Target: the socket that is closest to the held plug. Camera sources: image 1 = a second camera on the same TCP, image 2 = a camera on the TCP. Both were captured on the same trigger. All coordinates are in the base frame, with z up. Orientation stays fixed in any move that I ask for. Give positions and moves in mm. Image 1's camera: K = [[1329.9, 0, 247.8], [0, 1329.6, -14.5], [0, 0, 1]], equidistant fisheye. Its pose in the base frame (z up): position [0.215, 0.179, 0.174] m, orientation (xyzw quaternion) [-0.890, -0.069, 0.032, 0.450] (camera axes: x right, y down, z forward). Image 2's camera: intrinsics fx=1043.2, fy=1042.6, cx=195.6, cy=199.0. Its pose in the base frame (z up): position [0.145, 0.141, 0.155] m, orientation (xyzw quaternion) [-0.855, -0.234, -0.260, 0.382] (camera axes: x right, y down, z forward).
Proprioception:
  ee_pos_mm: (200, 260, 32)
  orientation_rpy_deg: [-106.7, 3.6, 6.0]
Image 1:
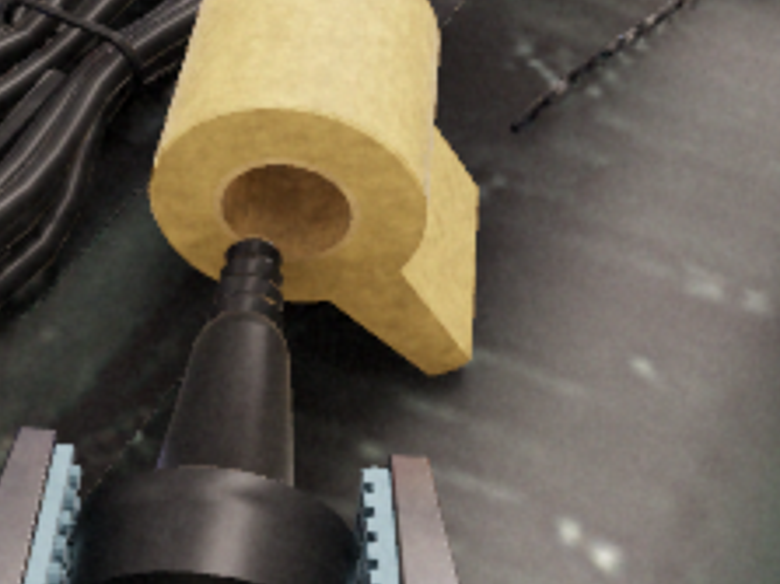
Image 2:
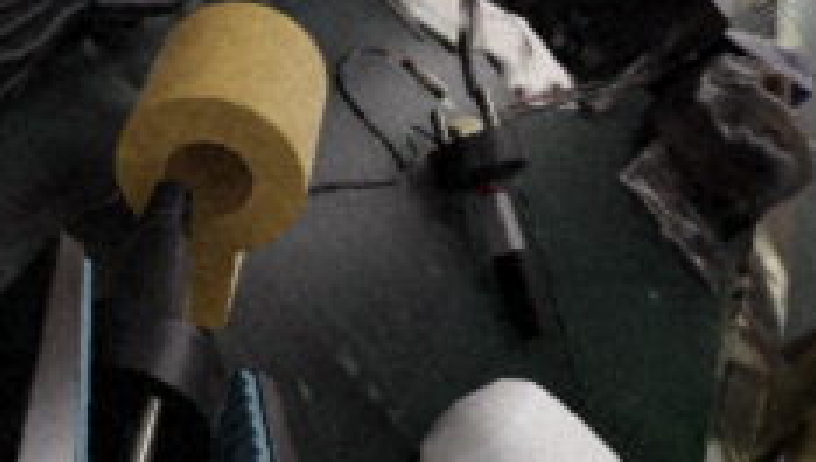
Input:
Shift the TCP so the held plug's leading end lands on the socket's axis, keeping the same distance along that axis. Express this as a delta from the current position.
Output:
(4, 0, 6)
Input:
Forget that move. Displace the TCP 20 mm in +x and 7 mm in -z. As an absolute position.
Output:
(220, 260, 25)
